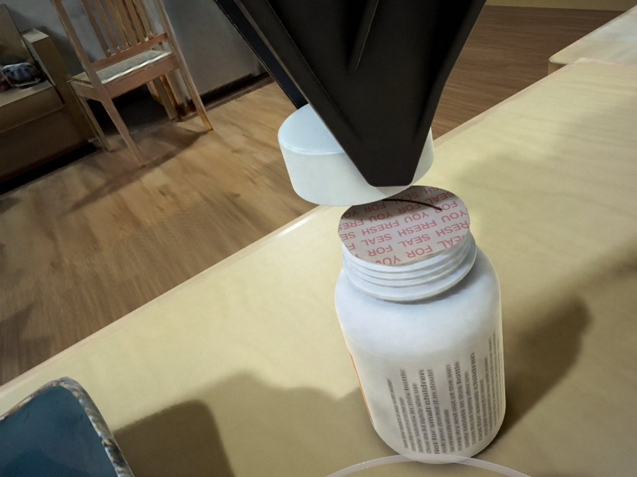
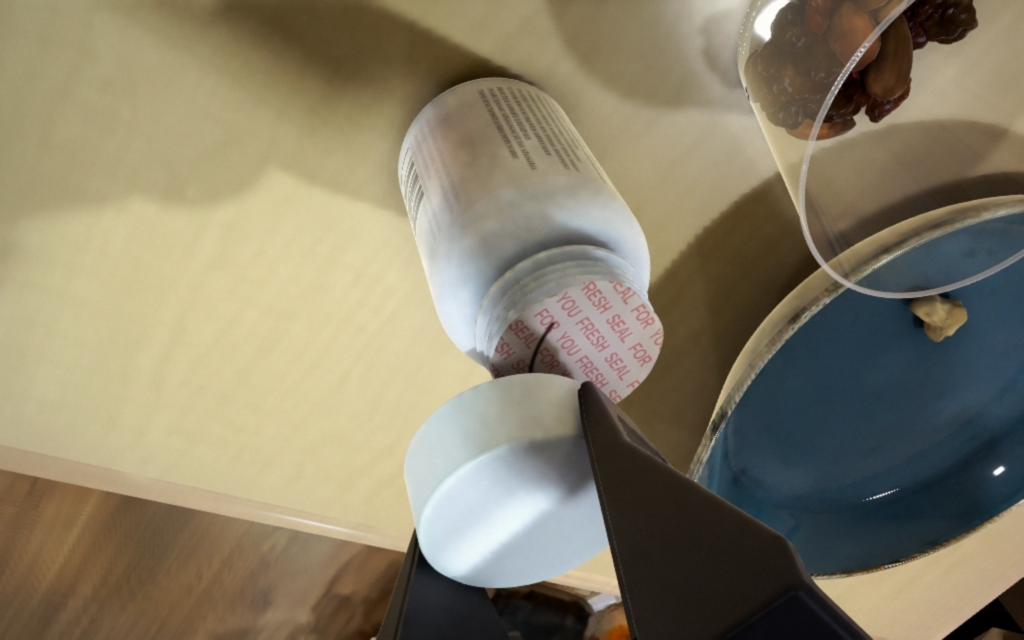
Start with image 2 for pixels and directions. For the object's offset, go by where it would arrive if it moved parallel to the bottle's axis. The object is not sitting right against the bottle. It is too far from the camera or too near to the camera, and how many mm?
Too far from the camera, by 10 mm.
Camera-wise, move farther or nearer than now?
Nearer
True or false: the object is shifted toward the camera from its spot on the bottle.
False
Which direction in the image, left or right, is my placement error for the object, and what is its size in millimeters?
Left, 21 mm
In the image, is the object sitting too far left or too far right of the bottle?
Left
